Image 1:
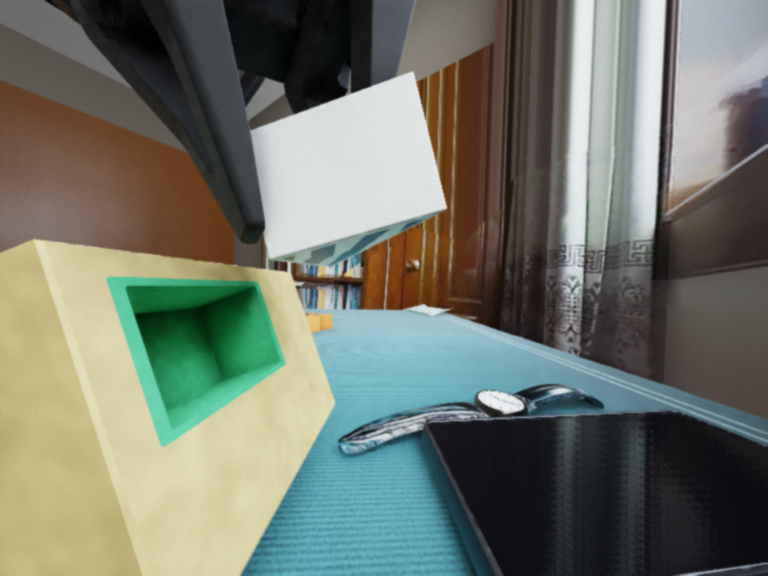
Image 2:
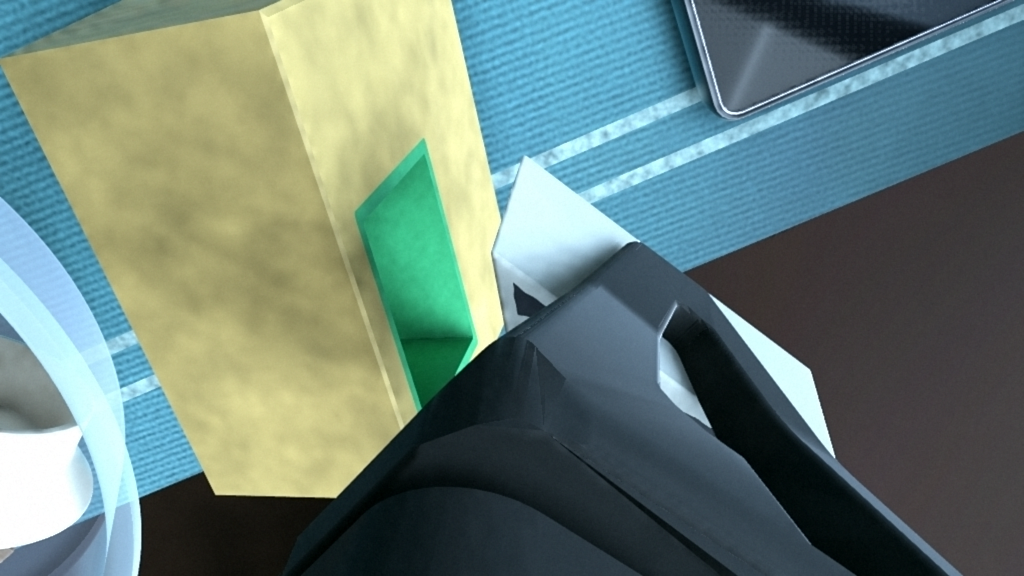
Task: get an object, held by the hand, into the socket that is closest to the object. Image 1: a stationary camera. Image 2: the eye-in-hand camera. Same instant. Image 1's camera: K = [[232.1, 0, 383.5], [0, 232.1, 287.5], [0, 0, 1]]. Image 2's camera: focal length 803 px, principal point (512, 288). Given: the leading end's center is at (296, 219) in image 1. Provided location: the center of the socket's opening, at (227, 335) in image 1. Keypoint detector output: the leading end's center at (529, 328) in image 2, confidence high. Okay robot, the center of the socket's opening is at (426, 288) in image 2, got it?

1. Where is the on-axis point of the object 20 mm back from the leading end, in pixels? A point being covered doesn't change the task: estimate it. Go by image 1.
(357, 201)

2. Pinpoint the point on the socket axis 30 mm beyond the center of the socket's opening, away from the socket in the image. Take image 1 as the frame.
(324, 300)

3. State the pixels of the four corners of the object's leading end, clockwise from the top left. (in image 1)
(235, 134), (312, 196), (330, 267), (268, 260)

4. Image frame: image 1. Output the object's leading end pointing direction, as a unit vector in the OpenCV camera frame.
[-0.96, 0.24, 0.12]

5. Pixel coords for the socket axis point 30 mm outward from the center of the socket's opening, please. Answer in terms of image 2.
(586, 278)

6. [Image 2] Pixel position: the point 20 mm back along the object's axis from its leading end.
(674, 321)

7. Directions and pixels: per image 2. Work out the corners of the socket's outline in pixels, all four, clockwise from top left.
(424, 152), (473, 337), (428, 429), (362, 222)

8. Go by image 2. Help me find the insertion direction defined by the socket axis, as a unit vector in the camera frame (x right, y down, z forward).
[-0.95, 0.06, 0.30]

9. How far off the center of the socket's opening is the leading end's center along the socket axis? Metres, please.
0.0273 m

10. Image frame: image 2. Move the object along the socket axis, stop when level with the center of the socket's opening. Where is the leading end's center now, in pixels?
(356, 335)

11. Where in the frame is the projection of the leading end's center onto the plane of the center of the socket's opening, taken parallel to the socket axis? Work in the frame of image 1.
(217, 249)

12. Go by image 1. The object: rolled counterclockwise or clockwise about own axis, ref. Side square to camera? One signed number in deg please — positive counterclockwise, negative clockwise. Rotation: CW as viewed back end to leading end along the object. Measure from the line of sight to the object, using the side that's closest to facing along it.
-20

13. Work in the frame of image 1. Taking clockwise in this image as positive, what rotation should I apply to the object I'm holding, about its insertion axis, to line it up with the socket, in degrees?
+2°

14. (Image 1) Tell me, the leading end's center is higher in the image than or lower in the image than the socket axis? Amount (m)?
higher, 0.0244 m

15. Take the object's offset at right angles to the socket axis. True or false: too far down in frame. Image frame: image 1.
False

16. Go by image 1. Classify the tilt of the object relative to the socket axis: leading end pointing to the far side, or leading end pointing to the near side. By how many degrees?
far side, 4°

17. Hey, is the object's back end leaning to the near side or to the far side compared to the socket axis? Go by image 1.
near side

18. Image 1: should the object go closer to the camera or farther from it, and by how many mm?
closer to the camera, 14.0 mm

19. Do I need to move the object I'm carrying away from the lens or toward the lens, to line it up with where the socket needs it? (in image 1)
I need to move it toward the lens.

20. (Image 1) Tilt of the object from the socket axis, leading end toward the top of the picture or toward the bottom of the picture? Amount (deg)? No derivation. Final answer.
up, 4°

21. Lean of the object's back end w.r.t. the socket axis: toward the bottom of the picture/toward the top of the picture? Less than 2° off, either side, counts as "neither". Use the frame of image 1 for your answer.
down

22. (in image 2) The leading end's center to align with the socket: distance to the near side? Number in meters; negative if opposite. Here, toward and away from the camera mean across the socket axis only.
-0.0272
